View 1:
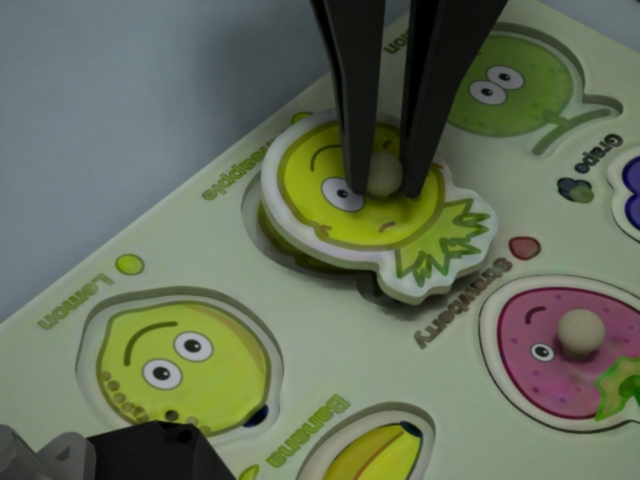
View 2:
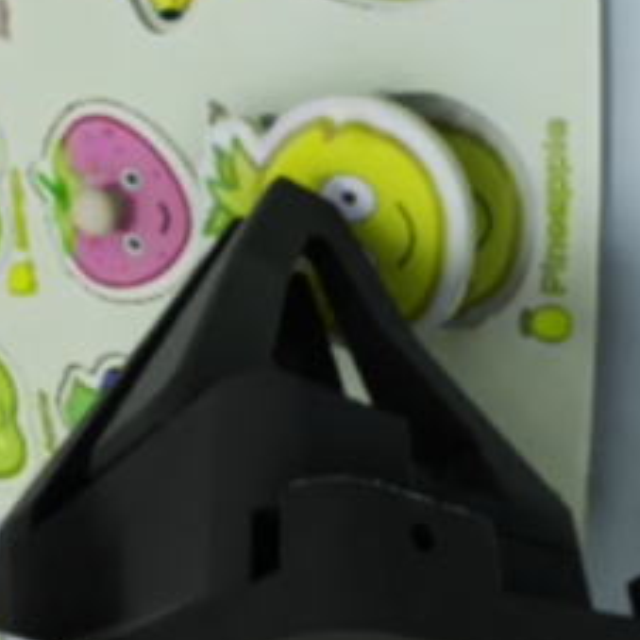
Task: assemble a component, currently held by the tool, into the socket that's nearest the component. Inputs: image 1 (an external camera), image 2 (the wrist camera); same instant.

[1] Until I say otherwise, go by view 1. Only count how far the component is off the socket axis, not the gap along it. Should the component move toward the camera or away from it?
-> away
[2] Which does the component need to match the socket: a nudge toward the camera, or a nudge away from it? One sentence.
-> It needs a nudge away from the camera.
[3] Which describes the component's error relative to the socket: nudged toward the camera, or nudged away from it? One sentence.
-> It's nudged toward the camera.
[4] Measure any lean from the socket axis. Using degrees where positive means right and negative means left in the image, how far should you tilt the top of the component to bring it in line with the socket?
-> -6°
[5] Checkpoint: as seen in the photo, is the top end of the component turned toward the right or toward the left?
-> right
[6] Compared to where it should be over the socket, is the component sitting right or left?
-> right
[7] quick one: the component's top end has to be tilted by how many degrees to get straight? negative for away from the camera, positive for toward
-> -6°
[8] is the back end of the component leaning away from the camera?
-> no
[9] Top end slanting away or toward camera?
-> toward
